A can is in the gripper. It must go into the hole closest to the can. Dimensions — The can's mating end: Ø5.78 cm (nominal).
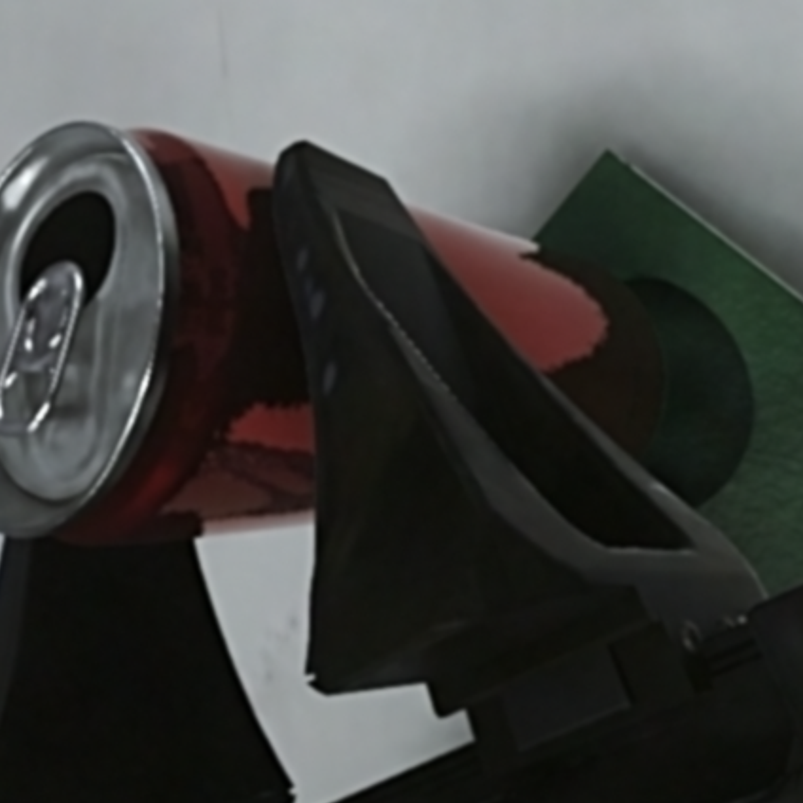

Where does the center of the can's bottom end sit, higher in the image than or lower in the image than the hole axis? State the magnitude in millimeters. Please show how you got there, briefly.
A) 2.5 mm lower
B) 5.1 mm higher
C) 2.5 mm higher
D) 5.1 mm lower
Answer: Leading end at [567, 373], hole at [623, 391]
Gap along the axis ≈ 5.9 mm
Pushed straight in, it lands at [574, 373]
Its miss has a component of 21.4 px up in the image
Scale that way ≈ 4.17 px/mm
Offset = 21.4 / 4.17 = 5.1 mm
So: B

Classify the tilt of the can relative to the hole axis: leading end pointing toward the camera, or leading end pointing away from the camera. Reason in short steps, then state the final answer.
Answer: If it were straight, the can would be seen about 18° from end-on
It's seen about 28° from end-on
Its tail end leans 28 - 18 = 10° away from the camera, so its leading end points toward the camera
So: Toward

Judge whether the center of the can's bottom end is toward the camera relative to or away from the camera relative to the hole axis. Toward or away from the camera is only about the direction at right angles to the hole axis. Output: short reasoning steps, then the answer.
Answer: Leading end at [567, 373], hole at [623, 391]
Gap along the axis ≈ 5.9 mm
Pushed straight in, it lands at [574, 373]
Its miss has a component of 46.7 px away from the camera
Scale that way ≈ 3.93 px/mm
Offset = 46.7 / 3.93 = 11.9 mm
So: Away

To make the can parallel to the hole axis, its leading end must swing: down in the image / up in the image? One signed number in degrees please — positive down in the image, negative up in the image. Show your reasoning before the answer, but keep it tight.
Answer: Leading end at [567, 373]
50 mm back along its center line: [452, 361]
If it were straight, that would be at [489, 376]
The difference has a component of 18.0 px up in the image
At about 5.01 px/mm, that's 18.0 / 5.01 = 3.6 mm
Its tail end leans asin(3.6 / 50) = 4° that way, so its leading end points down in the image
So: -4

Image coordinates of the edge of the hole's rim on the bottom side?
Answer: [643, 521]

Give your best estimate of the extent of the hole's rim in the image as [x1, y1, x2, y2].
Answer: [511, 271, 752, 520]

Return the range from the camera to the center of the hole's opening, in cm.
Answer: 24.3 cm
